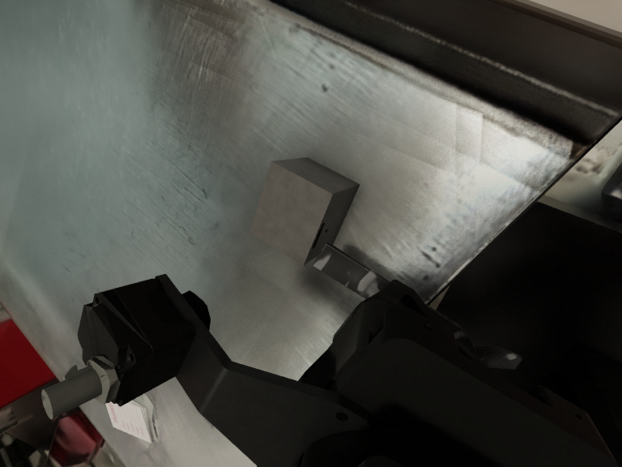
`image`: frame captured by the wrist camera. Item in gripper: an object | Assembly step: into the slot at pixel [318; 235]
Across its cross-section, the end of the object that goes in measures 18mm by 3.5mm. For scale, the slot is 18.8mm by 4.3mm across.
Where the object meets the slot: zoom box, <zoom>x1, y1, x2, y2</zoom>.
<zoom>270, 200, 390, 320</zoom>
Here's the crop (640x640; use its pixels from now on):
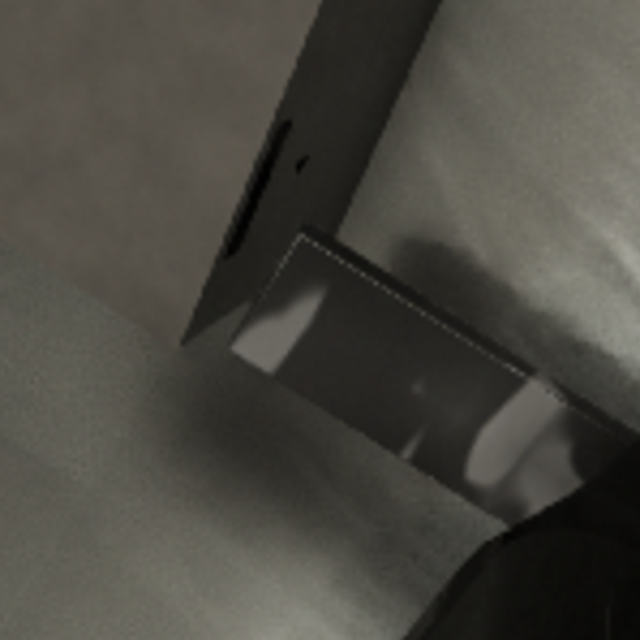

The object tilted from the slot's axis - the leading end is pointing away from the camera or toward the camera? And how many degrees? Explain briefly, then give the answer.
If it were straight, the object would be seen about 75° from end-on
It's seen about 90° from end-on
Its back end leans 90 - 75 = 15° away from the camera, so its leading end points toward the camera
Final answer: Toward, 15°

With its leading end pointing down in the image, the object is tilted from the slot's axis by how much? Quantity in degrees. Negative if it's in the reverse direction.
-1

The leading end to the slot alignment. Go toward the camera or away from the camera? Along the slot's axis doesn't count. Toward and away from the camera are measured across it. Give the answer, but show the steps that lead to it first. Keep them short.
Leading end at (264, 284), slot at (257, 190)
Gap along the axis ≈ 7.6 mm
Pushed straight in, it lands at (208, 249)
Its miss has a component of 11.3 px toward the camera
Scale that way ≈ 2.49 px/mm
Offset = 11.3 / 2.49 = 4.5 mm
Final answer: Away
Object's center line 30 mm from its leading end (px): (493, 429)
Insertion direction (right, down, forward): [-0.82, -0.49, 0.30]
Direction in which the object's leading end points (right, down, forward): [-0.85, -0.53, 0.05]
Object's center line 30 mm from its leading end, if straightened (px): (496, 428)
